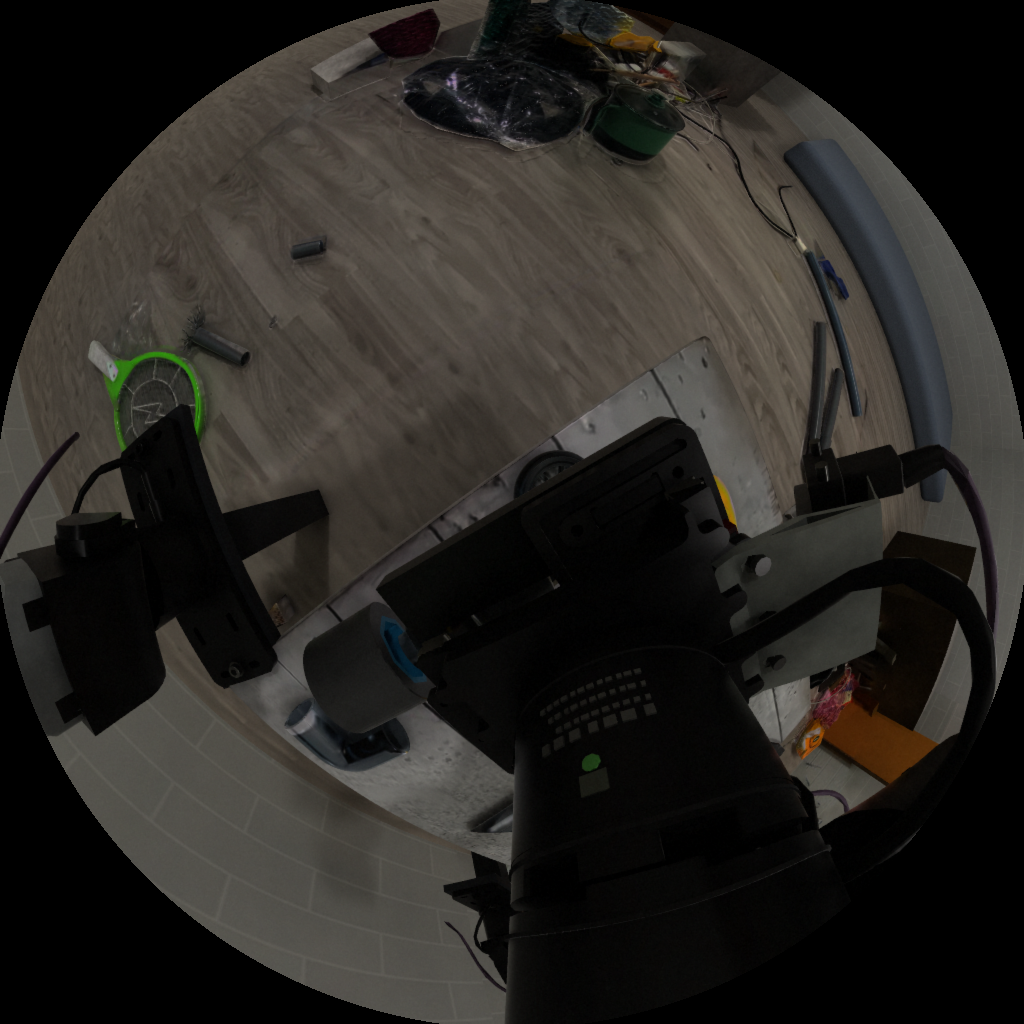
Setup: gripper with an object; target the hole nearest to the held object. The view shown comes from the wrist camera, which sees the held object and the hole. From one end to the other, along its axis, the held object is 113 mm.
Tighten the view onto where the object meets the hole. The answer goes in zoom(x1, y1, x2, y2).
zoom(350, 610, 470, 730)
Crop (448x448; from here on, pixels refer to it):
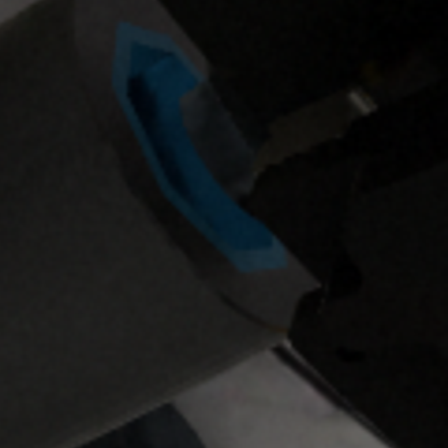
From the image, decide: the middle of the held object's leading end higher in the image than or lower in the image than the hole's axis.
lower
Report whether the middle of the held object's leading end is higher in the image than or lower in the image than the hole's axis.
lower
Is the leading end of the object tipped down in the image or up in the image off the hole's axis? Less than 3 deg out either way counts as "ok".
down
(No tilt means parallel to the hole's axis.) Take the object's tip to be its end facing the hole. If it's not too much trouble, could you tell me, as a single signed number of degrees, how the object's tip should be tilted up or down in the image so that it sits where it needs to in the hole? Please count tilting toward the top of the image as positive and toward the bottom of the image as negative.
+5°
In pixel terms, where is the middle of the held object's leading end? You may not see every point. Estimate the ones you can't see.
(230, 159)
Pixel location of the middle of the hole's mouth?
(201, 146)
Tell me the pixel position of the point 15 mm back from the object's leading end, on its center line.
(318, 97)
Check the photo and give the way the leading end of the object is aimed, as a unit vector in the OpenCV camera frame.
[-0.79, 0.58, -0.17]
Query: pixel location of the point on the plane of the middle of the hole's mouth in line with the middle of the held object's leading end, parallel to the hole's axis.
(215, 168)
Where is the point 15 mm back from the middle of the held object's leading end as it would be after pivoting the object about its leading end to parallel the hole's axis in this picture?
(322, 105)
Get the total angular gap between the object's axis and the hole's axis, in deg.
5 deg
